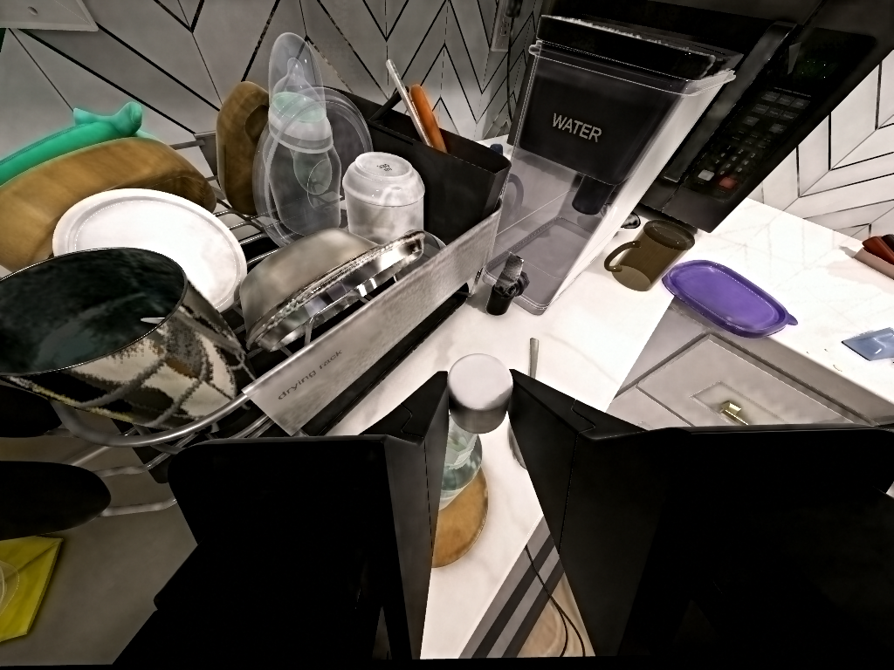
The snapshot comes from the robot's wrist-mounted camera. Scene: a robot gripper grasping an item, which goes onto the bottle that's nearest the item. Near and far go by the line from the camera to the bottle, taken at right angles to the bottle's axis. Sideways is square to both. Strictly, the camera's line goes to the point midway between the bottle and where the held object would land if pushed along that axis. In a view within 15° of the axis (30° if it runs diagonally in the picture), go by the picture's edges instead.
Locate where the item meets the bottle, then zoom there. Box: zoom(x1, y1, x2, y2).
zoom(380, 350, 510, 480)
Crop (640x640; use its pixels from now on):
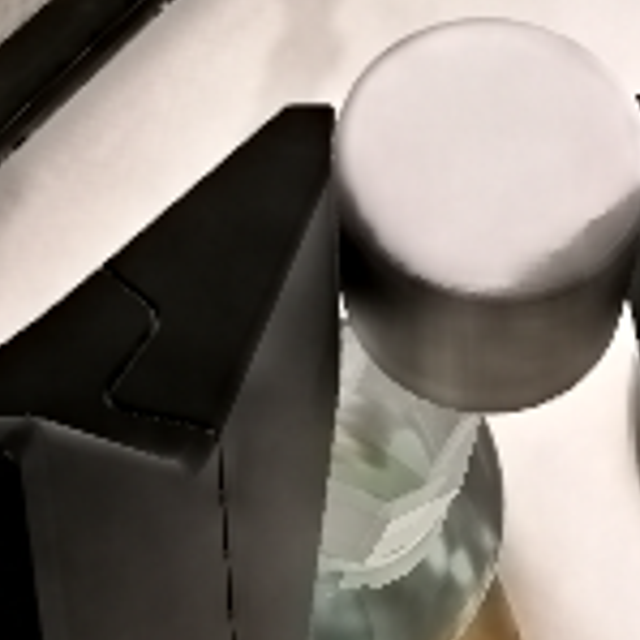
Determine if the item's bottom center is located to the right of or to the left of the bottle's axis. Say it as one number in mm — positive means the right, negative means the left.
+1.8
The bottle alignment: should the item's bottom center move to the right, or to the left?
Left
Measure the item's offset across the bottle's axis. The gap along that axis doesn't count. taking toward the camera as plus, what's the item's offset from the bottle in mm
-7.2 mm
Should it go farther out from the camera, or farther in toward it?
Farther in toward the camera, 7.2 mm.
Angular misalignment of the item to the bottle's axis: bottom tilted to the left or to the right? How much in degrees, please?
9° right
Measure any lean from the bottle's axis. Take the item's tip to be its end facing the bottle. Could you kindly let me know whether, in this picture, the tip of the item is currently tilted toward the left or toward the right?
The tip is tilted toward the right.
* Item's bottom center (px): [480, 274]
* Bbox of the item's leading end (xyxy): [339, 149, 622, 416]
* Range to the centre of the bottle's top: 12.6 cm
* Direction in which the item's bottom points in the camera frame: [0.05, 0.63, 0.77]
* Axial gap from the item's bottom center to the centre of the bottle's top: 18.9 mm
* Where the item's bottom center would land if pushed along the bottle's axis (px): [436, 355]
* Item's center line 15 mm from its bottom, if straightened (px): [524, 192]
